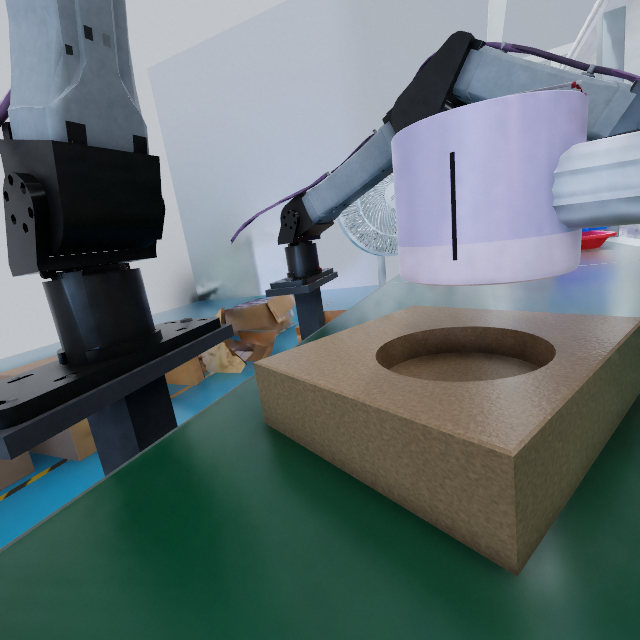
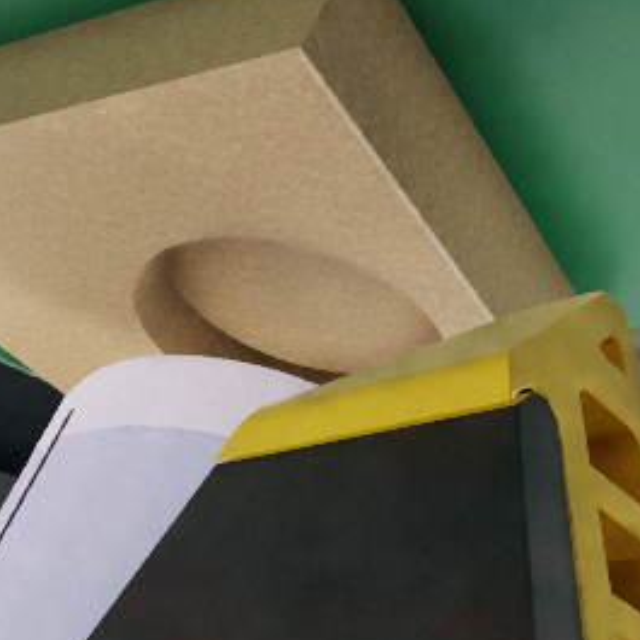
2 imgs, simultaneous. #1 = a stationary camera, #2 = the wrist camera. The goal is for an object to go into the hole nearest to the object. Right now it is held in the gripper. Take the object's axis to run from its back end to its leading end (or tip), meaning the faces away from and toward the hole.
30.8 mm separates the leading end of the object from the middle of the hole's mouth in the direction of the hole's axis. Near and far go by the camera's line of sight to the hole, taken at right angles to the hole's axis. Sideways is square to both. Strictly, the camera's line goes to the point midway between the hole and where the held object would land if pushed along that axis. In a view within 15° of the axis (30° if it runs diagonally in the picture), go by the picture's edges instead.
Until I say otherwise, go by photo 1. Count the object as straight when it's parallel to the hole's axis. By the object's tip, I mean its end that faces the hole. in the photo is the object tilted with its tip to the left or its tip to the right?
left

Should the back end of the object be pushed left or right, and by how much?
Left, 2°

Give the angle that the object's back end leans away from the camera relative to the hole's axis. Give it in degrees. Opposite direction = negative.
-1

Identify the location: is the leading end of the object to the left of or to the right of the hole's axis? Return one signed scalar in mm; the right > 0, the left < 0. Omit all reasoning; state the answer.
10.6

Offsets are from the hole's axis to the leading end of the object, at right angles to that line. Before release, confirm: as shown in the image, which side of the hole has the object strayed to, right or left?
Right
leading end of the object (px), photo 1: [481, 272]
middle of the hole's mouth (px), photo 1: [457, 348]
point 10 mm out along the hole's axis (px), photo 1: [456, 325]
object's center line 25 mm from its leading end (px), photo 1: [480, 207]
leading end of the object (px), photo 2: [245, 449]
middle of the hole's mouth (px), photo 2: [293, 340]
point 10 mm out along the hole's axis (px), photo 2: [277, 380]
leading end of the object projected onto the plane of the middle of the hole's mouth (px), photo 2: [301, 314]
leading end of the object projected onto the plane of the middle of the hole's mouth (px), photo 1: [484, 345]

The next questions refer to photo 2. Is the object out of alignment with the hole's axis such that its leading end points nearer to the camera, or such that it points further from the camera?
further

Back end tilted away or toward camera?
toward
